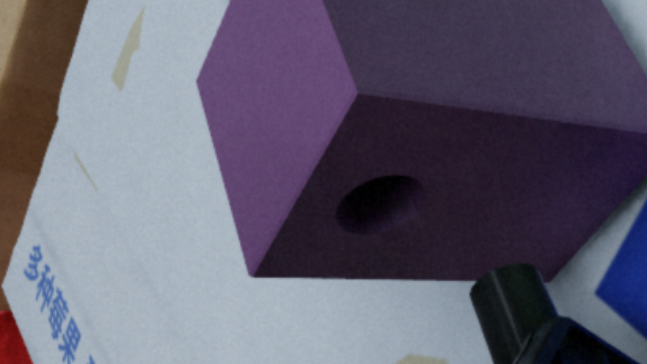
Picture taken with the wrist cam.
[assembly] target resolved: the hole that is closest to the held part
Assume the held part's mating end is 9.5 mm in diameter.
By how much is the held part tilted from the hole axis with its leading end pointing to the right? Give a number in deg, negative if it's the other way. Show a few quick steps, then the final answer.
Leading end at [504, 284]
10 mm back along its center line: [532, 354]
If it were straight, that would be at [534, 353]
The difference has a component of 1.8 px to the left
At about 8.53 px/mm, that's 1.8 / 8.53 = 0.2 mm
Its back end leans asin(0.2 / 10) = 1° that way, so its leading end points to the right
Answer: 1

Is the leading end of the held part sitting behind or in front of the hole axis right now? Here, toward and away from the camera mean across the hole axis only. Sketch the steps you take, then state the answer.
Leading end at [504, 284], hole at [381, 205]
Gap along the axis ≈ 10.3 mm
Pushed straight in, it lands at [476, 219]
Its miss has a component of 47.7 px away from the viewer
Scale that way ≈ 4.49 px/mm
Offset = 47.7 / 4.49 = 10.6 mm
Answer: behind

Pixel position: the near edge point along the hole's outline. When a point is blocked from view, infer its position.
[369, 180]

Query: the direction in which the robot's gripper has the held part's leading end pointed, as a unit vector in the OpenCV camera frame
[-0.31, -0.80, 0.51]

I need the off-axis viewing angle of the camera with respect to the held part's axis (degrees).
62°

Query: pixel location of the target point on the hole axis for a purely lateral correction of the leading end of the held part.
[407, 275]

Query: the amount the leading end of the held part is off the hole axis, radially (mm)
14.7 mm
